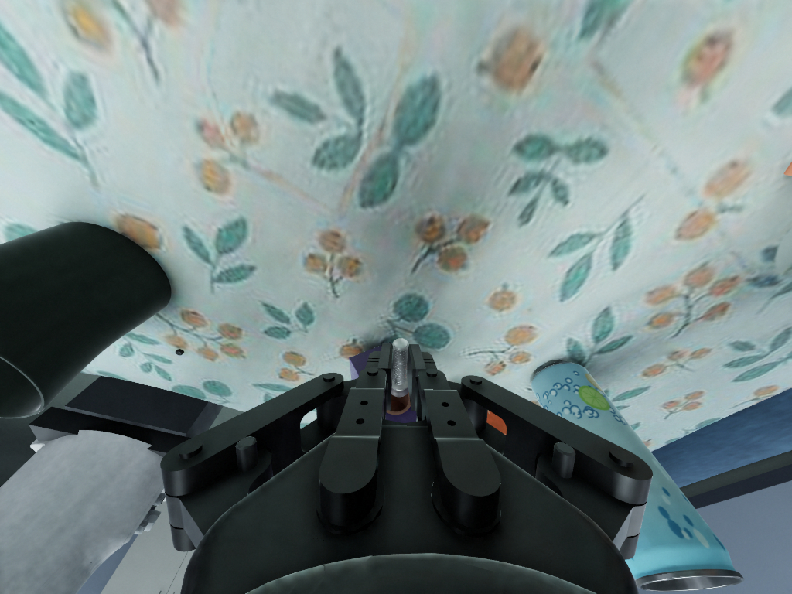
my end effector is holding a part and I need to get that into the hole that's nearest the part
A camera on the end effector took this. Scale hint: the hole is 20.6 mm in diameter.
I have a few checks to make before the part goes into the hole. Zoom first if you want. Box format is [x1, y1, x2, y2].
[340, 290, 480, 430]
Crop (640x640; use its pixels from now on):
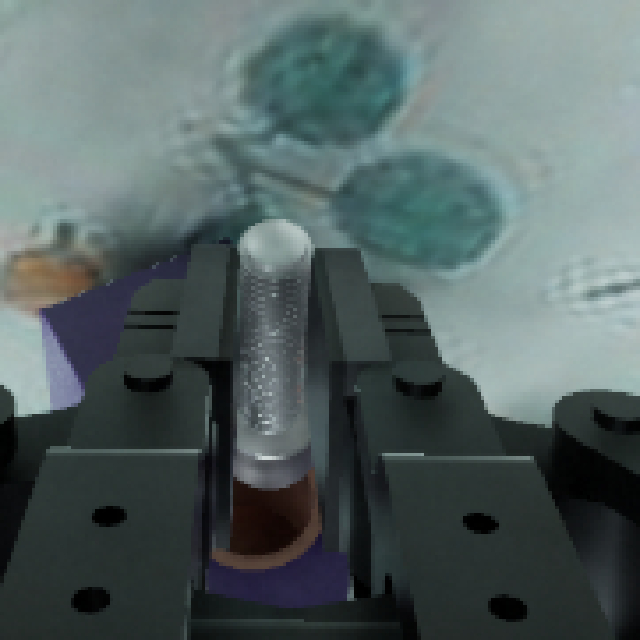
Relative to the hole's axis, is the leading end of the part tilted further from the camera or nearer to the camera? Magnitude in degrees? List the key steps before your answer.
Leading end at (268, 442)
50 mm back along its center line: (276, 245)
If it were straight, that would be at (282, 213)
The difference has a component of 29.9 px nearer to the camera
At about 5.28 px/mm, that's 29.9 / 5.28 = 5.7 mm
Its rear end leans asin(5.7 / 50) = 7° that way, so its leading end points further from the camera
Final answer: Further, 7 degrees
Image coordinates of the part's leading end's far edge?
(271, 395)
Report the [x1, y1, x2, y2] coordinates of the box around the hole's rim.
[190, 444, 313, 555]
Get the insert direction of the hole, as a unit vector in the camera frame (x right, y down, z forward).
[-0.03, 0.83, 0.56]
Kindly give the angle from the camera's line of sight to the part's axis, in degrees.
29 degrees
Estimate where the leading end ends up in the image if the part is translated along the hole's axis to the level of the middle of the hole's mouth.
(265, 495)
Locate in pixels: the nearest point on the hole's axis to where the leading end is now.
(254, 444)
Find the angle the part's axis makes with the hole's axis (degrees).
7 degrees
